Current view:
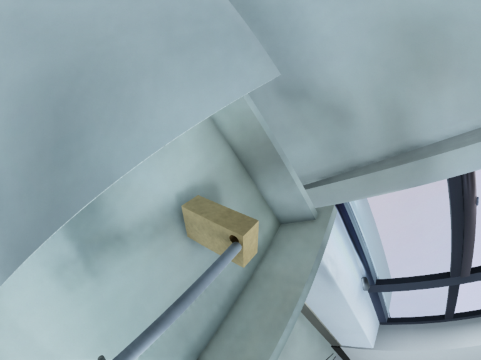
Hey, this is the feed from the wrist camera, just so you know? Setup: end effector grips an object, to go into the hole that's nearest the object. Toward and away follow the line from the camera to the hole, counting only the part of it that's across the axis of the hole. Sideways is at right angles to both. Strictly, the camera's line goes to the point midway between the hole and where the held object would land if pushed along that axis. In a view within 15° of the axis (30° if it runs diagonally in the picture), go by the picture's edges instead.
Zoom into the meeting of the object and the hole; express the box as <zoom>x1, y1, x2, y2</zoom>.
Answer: <zoom>180, 200, 280, 300</zoom>
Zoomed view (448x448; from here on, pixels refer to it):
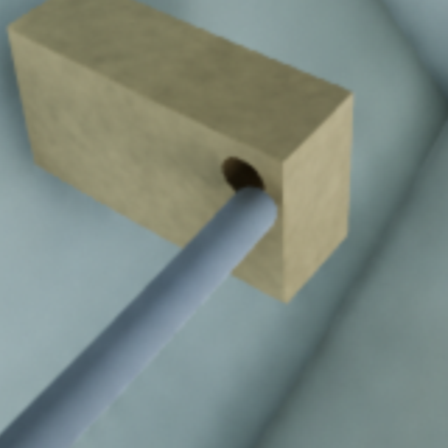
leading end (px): (259, 202)
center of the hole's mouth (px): (243, 178)
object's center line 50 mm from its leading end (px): (130, 342)
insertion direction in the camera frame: [0.58, -0.41, 0.71]
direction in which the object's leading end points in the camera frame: [0.51, -0.38, 0.77]
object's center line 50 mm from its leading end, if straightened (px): (117, 341)
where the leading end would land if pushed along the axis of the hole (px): (263, 198)

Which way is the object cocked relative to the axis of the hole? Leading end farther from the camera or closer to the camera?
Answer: farther

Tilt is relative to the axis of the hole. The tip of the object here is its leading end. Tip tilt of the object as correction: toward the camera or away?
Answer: As correction, the tip should be tilted 5° toward the camera.

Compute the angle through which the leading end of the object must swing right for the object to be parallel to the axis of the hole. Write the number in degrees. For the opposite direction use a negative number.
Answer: 2

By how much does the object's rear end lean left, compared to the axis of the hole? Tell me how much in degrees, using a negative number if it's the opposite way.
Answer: -2

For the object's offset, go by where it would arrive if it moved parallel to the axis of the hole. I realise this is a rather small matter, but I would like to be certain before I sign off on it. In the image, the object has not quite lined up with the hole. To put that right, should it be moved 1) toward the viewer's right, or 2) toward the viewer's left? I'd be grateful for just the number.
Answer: 2
